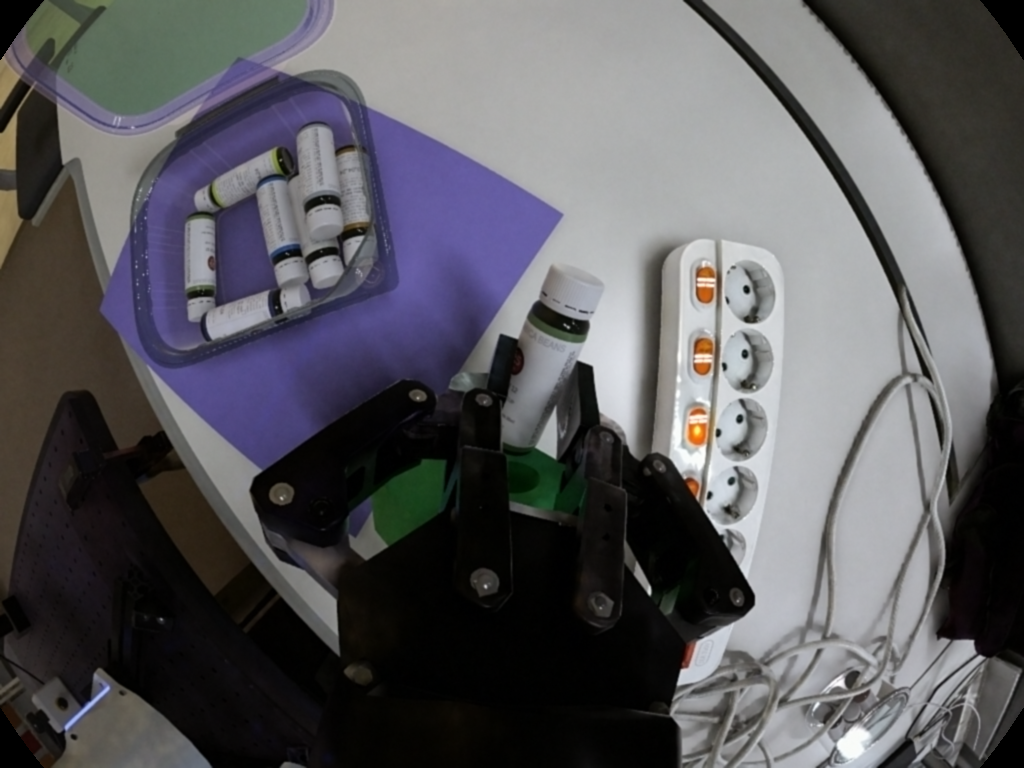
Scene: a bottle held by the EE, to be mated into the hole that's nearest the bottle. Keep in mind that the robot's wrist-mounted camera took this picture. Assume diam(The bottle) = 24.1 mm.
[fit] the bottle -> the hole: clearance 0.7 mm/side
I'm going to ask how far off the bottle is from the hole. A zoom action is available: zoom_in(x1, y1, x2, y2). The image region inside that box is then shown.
zoom_in(370, 240, 660, 530)
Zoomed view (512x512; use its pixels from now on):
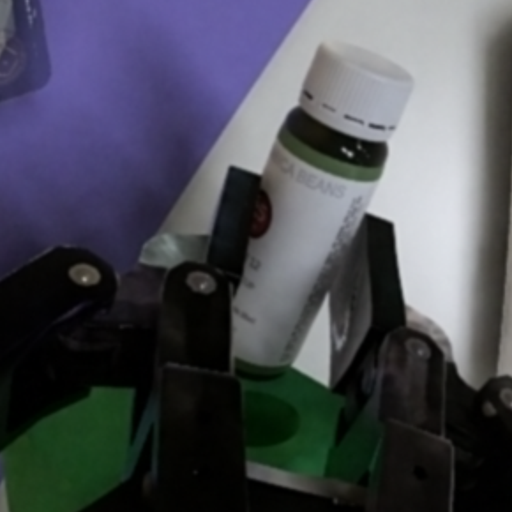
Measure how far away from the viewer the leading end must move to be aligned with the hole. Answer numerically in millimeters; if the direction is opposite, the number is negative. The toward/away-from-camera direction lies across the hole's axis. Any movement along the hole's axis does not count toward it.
-10.8
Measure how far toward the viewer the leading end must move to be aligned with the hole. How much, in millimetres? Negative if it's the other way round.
10.8
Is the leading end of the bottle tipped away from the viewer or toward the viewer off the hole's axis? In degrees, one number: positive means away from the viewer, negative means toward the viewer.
9
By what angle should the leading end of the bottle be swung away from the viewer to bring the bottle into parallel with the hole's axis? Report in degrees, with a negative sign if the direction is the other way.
-9
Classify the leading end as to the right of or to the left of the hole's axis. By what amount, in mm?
left, 2.3 mm
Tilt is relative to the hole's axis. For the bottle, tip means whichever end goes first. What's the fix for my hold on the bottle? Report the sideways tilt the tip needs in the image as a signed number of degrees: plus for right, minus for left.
15°
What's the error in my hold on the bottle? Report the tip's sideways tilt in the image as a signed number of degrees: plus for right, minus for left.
-15°
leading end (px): (244, 354)
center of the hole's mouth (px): (248, 417)
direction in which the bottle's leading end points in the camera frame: [-0.32, 0.82, 0.48]
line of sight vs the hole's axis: 57°
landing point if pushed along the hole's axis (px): (241, 393)
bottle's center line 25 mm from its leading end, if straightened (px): (252, 261)
